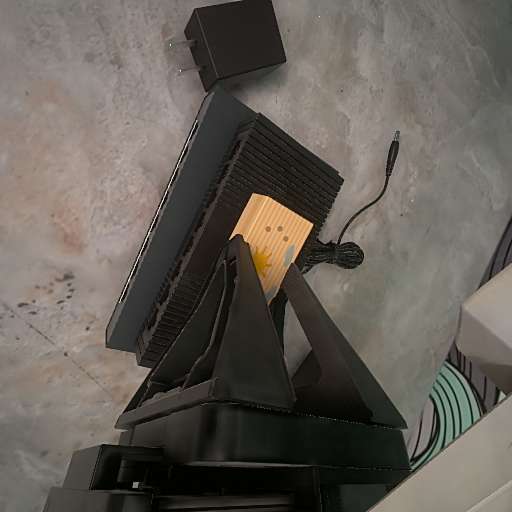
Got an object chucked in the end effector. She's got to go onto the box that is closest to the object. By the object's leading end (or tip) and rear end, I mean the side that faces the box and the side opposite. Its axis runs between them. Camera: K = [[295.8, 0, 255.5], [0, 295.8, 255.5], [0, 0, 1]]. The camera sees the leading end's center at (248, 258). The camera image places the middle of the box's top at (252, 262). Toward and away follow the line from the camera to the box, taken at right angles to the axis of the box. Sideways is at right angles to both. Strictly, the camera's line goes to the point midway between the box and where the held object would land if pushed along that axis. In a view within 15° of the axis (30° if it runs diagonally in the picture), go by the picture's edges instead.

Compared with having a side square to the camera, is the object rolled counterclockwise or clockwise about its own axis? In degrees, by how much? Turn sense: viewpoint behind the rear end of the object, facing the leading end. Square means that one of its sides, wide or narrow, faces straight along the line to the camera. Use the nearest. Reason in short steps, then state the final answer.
Across its leading end, its midline runs from (222, 308) to (275, 206)
Square to the camera, that would run from (214, 304) to (282, 211)
So it's rolled about 10° counterclockwise
Final answer: Counterclockwise, 10 degrees
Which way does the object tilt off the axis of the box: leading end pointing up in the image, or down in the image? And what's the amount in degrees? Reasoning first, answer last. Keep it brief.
Leading end at (248, 258)
10 mm back along its center line: (256, 263)
If it were straight, that would be at (257, 262)
The difference has a component of 2.0 px down in the image
At about 2.11 px/mm, that's 2.0 / 2.11 = 0.9 mm
Its rear end leans asin(0.9 / 10) = 5° that way, so its leading end points up in the image
Final answer: Up, 5 degrees
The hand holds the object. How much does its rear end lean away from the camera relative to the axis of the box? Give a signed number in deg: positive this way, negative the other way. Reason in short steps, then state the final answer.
Leading end at (248, 258)
10 mm back along its center line: (256, 263)
If it were straight, that would be at (257, 262)
The difference has a component of 0.0 px towards the camera
At about 1.84 px/mm, that's 0.0 / 1.84 = 0.0 mm
Its rear end leans asin(0.0 / 10) = 0° that way
Final answer: 0
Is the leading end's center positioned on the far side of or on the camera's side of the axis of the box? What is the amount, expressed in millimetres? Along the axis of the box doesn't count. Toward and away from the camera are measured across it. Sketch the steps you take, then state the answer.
Leading end at (248, 258), box at (252, 262)
Gap along the axis ≈ 11.1 mm
Pushed straight on, it lands at (239, 254)
Its miss has a component of 15.5 px towards the camera
Scale that way ≈ 1.64 px/mm
Offset = 15.5 / 1.64 = 9.5 mm
Final answer: Camera's side, 9.5 mm
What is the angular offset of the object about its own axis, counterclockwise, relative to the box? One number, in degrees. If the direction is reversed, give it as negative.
1
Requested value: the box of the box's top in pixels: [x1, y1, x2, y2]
[136, 110, 346, 390]
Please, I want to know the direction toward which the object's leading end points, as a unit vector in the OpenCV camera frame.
[-0.40, -0.27, 0.88]
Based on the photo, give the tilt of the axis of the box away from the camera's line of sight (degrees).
29 degrees
